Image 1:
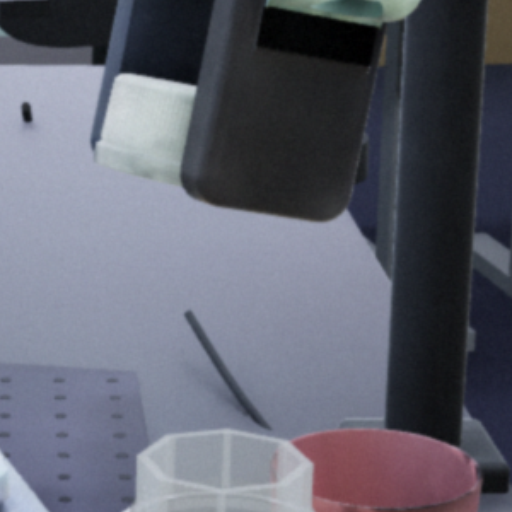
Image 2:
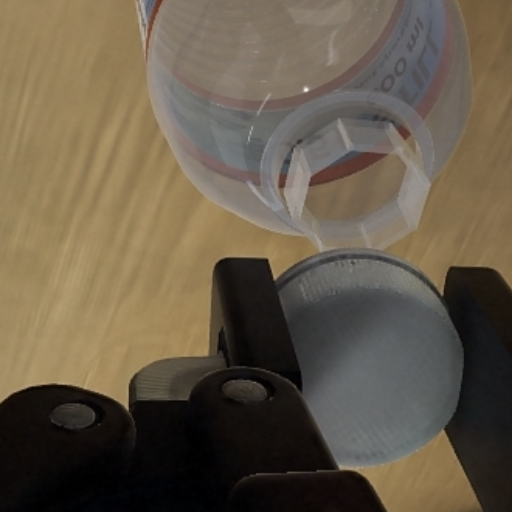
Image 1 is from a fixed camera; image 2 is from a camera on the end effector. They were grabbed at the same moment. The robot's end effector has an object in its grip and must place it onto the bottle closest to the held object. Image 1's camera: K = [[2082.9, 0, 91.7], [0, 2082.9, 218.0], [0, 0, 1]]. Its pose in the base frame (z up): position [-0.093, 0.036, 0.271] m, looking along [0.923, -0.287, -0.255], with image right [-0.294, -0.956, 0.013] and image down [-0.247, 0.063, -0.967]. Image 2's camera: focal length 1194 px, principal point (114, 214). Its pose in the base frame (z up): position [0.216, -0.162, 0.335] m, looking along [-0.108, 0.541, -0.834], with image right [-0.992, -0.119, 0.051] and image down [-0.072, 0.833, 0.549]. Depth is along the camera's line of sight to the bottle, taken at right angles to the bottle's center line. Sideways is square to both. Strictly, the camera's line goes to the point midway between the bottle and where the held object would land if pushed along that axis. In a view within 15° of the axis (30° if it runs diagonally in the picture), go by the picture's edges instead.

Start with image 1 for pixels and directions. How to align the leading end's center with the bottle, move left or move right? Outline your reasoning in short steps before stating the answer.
Leading end at (197, 182), bottle at (224, 459)
Gap along the axis ≈ 36.2 mm
Pushed straight on, it lands at (191, 435)
Its miss has a component of 34.4 px left
Scale that way ≈ 7.31 px/mm
Offset = 34.4 / 7.31 = 4.7 mm
Final answer: right

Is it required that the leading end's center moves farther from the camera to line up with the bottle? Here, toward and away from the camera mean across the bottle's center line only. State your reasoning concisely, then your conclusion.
Image 1: leading end at (197, 182), bottle at (224, 459)
Image 2: leading end at (348, 340), bottle at (361, 201)
Let g be the gap along the axis, d the offset away from image 1's camera, and s the offset to the right in image 1
s ≈ -4.7 mm
In image 1 it looks 36.9 mm out along the axis: 0.93 g + 0.36 d = 36.9
In image 2 it looks 17.8 mm out along the axis: 0.58 g - 0.64 d - 0.5 s = 17.8
Solving: g = 36.3 mm, d = 8.7 mm
Final answer: no

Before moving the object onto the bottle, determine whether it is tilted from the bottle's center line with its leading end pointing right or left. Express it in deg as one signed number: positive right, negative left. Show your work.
Leading end at (197, 182)
10 mm back along its center line: (213, 110)
If it were straight, that would be at (199, 110)
The difference has a component of 13.3 px right
At about 7.48 px/mm, that's 13.3 / 7.48 = 1.8 mm
Its back end leans asin(1.8 / 10) = 10° that way, so its leading end points left
Final answer: -10

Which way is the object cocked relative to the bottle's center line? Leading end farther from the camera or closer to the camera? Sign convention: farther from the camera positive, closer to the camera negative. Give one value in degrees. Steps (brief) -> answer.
If it were straight, the object would be seen about 76° from end-on
It's seen about 86° from end-on
Its back end leans 86 - 76 = 10° farther from the camera, so its leading end points closer to the camera
Final answer: -10
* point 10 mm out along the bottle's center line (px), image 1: (226, 389)
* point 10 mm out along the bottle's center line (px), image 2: (374, 235)
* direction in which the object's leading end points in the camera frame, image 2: [0.02, -0.34, 0.94]
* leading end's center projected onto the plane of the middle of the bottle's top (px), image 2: (302, 203)
